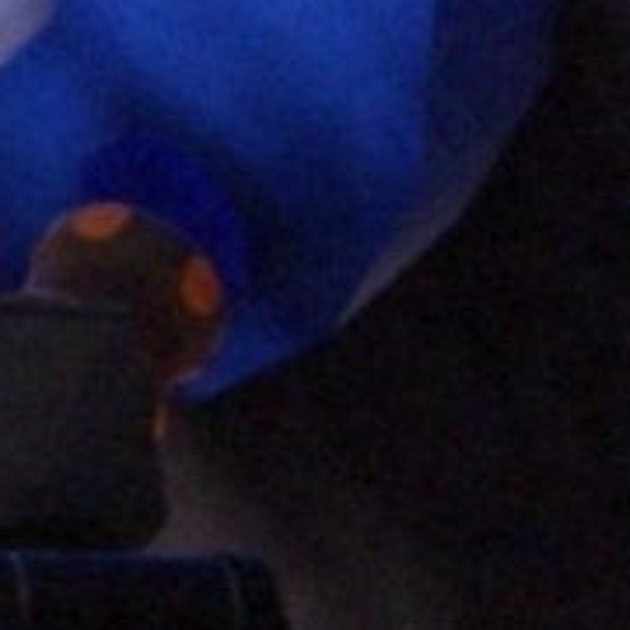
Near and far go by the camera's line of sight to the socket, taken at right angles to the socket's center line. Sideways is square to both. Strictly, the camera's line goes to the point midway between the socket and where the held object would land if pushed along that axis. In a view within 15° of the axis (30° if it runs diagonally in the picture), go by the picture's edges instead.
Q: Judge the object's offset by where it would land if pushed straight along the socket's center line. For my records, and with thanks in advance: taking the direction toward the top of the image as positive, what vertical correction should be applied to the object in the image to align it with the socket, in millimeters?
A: +2.6 mm

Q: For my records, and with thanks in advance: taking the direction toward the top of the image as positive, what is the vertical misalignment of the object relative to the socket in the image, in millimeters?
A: -2.6 mm

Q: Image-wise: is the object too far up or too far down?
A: Too far down

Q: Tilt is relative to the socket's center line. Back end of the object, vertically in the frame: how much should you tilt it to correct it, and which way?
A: 13°, up

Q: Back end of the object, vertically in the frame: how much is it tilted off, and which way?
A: 13°, down

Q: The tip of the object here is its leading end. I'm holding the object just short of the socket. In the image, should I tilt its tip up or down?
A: Down

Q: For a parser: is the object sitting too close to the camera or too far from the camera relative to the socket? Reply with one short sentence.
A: It is too close to the camera.

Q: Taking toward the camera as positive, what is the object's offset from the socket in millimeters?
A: 1.2 mm

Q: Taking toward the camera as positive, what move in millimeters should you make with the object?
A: -1.2 mm
